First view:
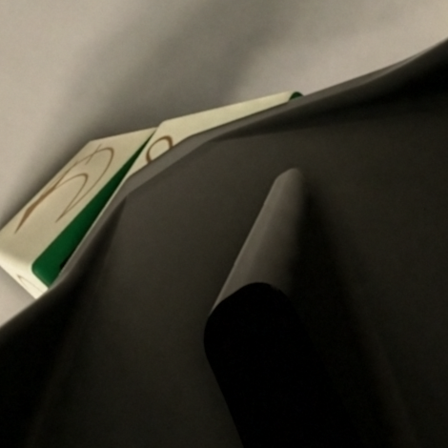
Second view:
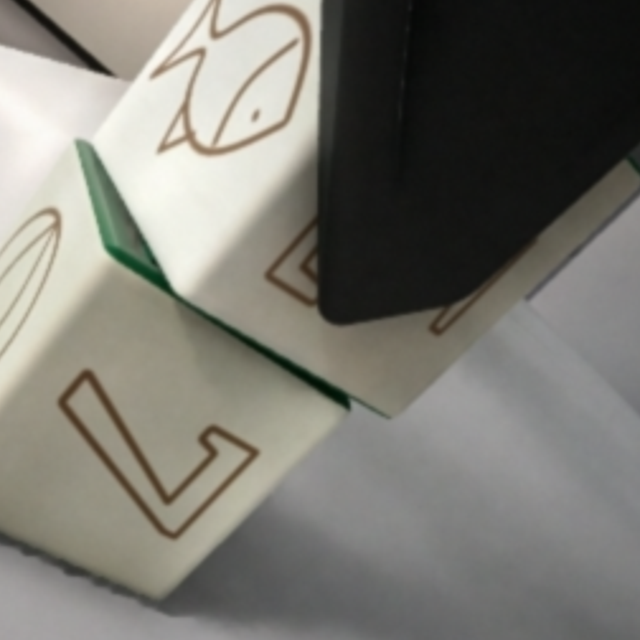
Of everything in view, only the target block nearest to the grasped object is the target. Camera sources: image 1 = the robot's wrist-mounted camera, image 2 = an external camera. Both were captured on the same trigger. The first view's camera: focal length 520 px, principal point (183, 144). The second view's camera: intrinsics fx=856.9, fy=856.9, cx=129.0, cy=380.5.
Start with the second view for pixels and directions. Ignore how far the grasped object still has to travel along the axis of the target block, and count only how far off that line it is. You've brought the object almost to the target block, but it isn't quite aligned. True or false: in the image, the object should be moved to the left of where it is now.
True
